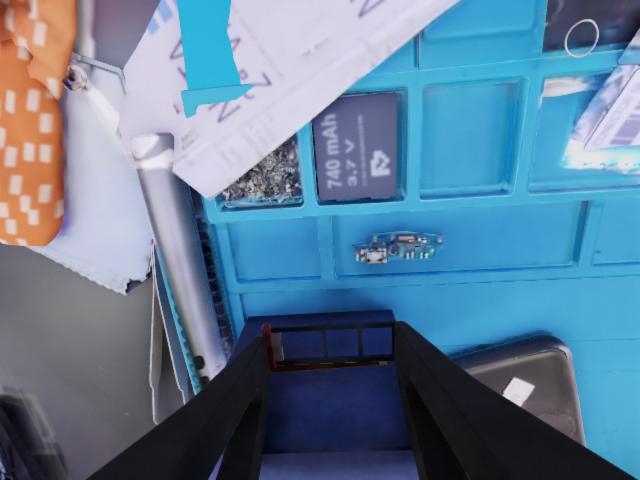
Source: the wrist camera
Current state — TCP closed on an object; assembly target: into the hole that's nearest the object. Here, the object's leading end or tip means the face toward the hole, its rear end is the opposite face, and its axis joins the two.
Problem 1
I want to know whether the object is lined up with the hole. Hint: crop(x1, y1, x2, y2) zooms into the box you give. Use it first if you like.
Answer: crop(170, 190, 460, 480)
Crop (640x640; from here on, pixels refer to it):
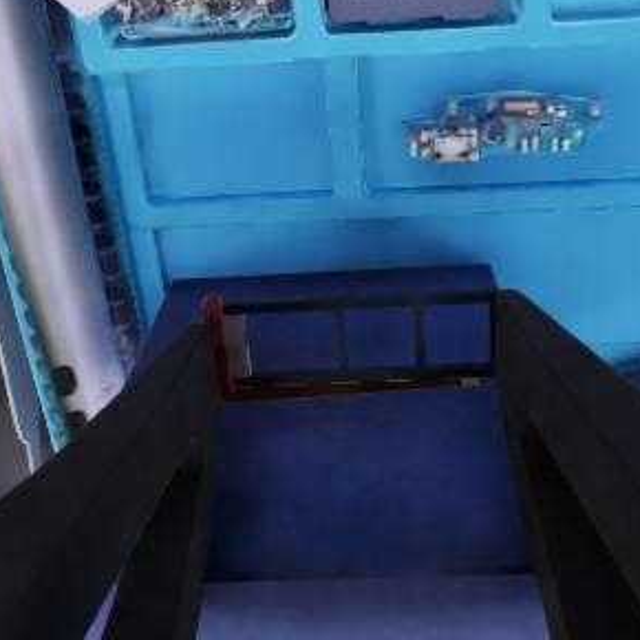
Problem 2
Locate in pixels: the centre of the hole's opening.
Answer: [336, 391]
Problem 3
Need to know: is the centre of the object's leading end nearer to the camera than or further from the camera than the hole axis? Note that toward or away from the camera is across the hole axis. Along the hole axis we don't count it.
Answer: nearer
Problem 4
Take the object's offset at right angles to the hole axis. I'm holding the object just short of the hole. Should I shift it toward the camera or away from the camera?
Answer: I should shift it away from the camera.
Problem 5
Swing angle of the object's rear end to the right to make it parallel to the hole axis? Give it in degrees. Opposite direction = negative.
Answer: 0
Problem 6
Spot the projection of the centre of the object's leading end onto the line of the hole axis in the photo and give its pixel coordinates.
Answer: [331, 337]
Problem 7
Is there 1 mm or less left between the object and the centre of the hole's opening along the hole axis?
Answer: no
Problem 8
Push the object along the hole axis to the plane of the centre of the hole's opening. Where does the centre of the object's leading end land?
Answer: [362, 447]
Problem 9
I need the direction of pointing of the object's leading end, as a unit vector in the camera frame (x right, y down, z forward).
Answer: [0.07, 0.95, 0.31]
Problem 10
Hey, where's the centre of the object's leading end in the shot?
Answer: [357, 389]
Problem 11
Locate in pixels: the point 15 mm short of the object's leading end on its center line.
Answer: [350, 300]
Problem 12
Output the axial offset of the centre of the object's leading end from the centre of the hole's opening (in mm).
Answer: 10.7 mm
